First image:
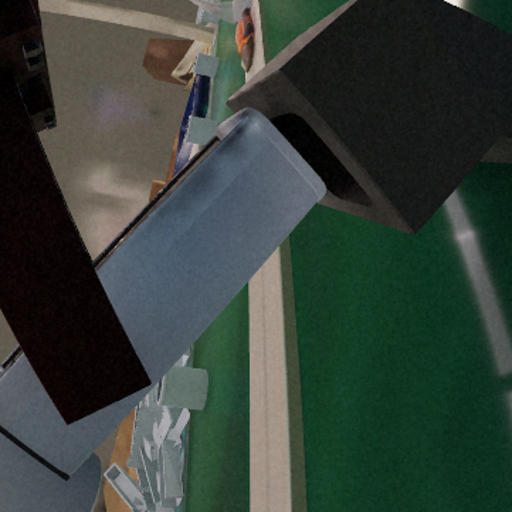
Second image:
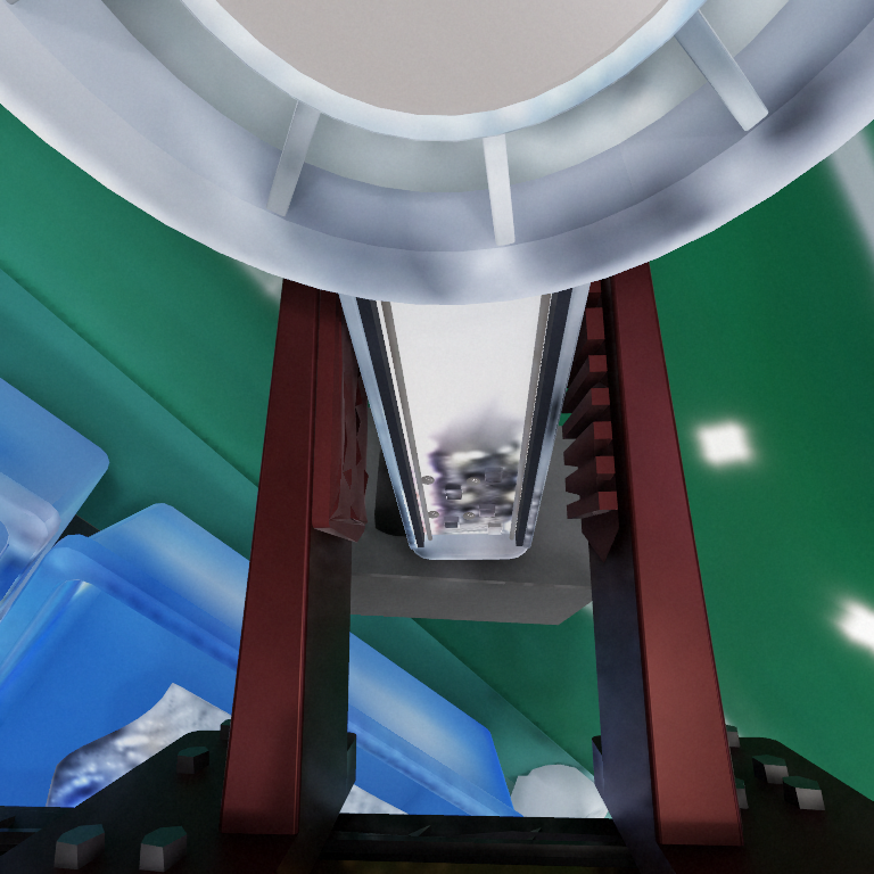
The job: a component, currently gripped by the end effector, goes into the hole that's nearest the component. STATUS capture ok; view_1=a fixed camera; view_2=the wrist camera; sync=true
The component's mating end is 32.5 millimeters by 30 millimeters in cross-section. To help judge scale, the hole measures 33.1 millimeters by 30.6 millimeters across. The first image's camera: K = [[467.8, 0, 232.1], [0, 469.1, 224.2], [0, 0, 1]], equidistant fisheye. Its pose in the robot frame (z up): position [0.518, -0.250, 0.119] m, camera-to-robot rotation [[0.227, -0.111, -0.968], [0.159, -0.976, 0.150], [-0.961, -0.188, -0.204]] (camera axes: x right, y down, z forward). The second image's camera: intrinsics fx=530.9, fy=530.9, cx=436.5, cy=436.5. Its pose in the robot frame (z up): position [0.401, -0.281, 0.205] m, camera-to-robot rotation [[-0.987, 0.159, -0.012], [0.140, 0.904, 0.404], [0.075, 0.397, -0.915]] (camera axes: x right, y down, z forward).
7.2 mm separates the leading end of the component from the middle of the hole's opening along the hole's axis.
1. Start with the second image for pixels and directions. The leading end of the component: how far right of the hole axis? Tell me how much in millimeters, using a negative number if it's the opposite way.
11.0
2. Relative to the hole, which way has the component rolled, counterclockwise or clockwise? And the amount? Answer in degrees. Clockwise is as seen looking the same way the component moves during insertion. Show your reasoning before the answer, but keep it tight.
Across its leading end, its midline runs from [411, 501] to [526, 499]
Matched to the hole, that would run from [411, 501] to [526, 499]
So it's rolled about 0°
Answer: 0°
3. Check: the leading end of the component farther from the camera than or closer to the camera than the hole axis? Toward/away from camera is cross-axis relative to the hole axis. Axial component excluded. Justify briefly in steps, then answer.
The second image: leading end at [468, 500], hole at [432, 482]
The first image: leading end at [272, 155], hole at [318, 160]
Let g be the gap along the axis, d the offset away from the second image's camera, and s the offset to the right in the second image
s ≈ 11.0 mm
In the second image it looks -1.8 mm out along the axis: 0.48 g + 0.87 d - 0.07 s = -1.8
In the first image it looks 8.5 mm out along the axis: 0.97 g + 0.14 d + 0.2 s = 8.5
Solving: g = 7.2 mm, d = -5.2 mm
Answer: Closer
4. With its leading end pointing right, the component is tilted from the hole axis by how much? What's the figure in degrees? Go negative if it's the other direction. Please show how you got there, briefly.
Leading end at [468, 500]
50 mm back along its center line: [465, 378]
If it were straight, that would be at [523, 382]
The difference has a component of 55.2 px left
At about 5.47 px/mm, that's 55.2 / 5.47 = 10.1 mm
Its rear end leans asin(10.1 / 50) = 12° that way, so its leading end points right
Answer: 12
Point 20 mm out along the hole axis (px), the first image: [267, 210]
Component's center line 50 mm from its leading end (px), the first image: [152, 285]
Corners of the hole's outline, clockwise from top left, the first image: [265, 119], [297, 111], [379, 209], [334, 197]
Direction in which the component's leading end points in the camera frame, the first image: [0.66, -0.72, 0.22]
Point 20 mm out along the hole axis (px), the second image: [443, 445]
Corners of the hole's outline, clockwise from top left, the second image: [381, 428], [483, 437], [488, 542], [372, 534]
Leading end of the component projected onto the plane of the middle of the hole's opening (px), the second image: [463, 512]
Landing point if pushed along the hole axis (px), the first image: [289, 138]
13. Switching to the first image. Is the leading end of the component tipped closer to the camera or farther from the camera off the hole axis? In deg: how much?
Farther, 12°
